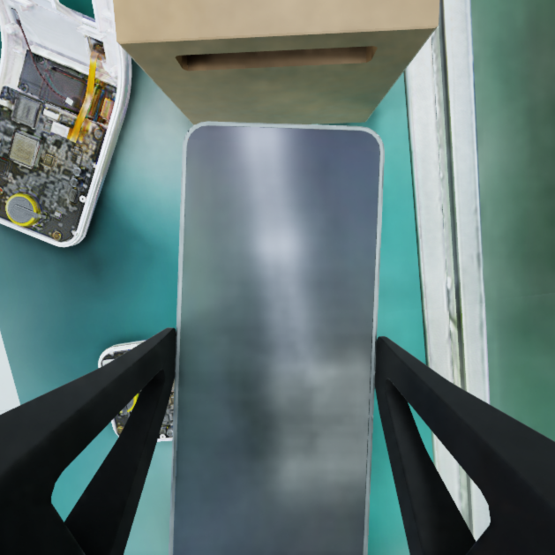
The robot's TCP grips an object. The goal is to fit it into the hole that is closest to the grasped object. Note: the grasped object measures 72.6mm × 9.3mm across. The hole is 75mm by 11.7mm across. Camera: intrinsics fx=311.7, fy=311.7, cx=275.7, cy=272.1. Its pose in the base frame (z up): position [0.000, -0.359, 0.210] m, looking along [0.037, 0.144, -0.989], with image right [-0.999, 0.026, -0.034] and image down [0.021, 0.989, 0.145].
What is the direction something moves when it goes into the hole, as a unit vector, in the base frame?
[0.00, -1.00, 0.00]

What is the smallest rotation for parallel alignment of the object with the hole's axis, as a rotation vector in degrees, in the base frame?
[-8, 0, 3]

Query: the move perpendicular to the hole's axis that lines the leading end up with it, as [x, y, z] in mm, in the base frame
[2.7, 0.0, -8.3]

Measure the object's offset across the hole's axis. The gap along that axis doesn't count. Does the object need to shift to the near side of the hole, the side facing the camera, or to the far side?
far

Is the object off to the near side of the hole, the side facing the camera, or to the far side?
near

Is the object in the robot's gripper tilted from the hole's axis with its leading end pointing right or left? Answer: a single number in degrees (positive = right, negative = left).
3

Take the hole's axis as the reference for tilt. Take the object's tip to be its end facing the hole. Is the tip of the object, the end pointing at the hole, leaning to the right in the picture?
Yes

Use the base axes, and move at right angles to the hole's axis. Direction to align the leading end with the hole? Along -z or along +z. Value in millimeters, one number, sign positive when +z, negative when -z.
-8.3

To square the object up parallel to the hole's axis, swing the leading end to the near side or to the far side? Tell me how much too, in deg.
8° to the near side

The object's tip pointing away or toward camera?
away

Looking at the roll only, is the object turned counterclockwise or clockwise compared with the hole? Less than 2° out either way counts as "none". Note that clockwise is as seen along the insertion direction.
none

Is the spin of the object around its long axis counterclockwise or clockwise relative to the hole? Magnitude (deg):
1° clockwise

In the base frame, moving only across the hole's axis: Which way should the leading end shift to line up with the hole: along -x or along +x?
+x

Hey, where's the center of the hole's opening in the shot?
(275, 59)

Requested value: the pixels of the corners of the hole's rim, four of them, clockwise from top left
(173, 55), (378, 45), (370, 62), (184, 71)

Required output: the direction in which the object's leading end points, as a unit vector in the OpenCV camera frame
[0.04, -1.00, -0.01]

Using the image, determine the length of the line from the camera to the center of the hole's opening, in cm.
14.5 cm

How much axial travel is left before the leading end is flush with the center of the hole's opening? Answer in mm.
27.7 mm

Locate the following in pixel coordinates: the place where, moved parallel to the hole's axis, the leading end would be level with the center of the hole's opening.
(282, 46)

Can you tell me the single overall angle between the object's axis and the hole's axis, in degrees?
8
